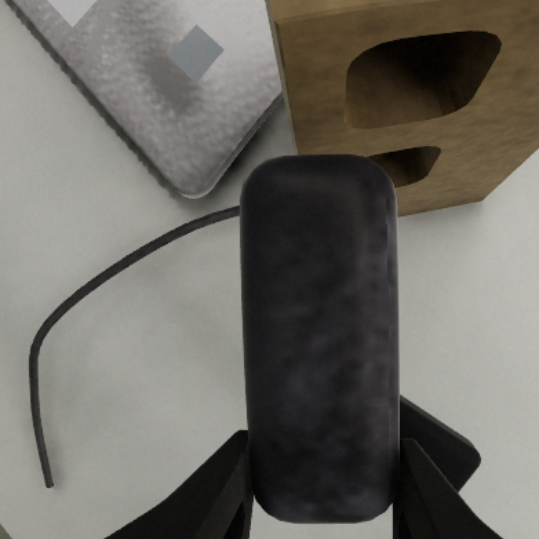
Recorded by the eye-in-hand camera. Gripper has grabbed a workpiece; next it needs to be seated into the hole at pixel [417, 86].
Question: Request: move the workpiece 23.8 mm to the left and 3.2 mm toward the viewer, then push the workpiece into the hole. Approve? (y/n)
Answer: No. That move goes the wrong way. Swing the workpiece's rear end 12° to the right and 6° toward the viewer, pivoting on its leading end. Roll it 2° clockwise, as seen from its rear end. Shift the workpiece 23.8 mm to the right and 3.2 mm toward the viewer. Then push it straight in.
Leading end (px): [319, 165]
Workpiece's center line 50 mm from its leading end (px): [323, 404]
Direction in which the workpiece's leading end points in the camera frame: [-0.02, -1.00, -0.05]
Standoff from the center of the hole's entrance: 10.9 mm
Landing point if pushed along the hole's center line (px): [308, 119]
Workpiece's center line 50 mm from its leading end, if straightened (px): [372, 404]
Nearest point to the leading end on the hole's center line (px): [431, 133]
